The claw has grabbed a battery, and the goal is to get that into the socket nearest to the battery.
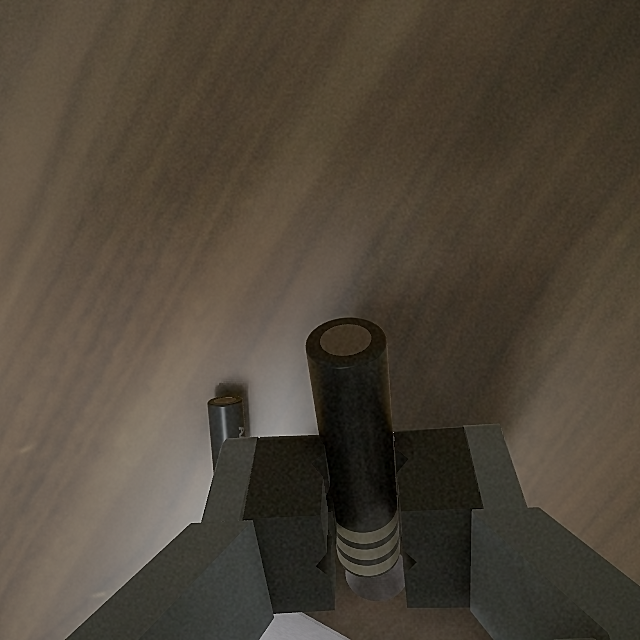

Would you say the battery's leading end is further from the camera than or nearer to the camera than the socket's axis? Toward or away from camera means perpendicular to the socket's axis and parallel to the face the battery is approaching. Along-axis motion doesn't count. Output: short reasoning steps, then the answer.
Leading end at (369, 554), socket at (376, 571)
Gap along the axis ≈ 9.0 mm
Pushed straight in, it lands at (371, 586)
Its miss has a component of 14.5 px nearer to the camera
Scale that way ≈ 5.23 px/mm
Offset = 14.5 / 5.23 = 2.8 mm
So: Nearer
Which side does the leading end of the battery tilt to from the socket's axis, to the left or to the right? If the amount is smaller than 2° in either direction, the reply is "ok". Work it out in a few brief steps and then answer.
Leading end at (369, 554)
30 mm back along its center line: (354, 423)
If it were straight, that would be at (359, 422)
The difference has a component of 4.4 px to the left
At about 7.3 px/mm, that's 4.4 / 7.3 = 0.6 mm
Its back end leans asin(0.6 / 30) = 1° that way, so its leading end points to the right
So: ok
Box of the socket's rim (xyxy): [345, 544, 408, 601]
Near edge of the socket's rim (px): (378, 601)
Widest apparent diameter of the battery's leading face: 62 px
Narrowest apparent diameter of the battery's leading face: 54 px
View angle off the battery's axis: 35°
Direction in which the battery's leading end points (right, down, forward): [0.11, 0.81, 0.57]
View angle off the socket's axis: 33°
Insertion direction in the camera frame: [0.09, 0.81, 0.57]
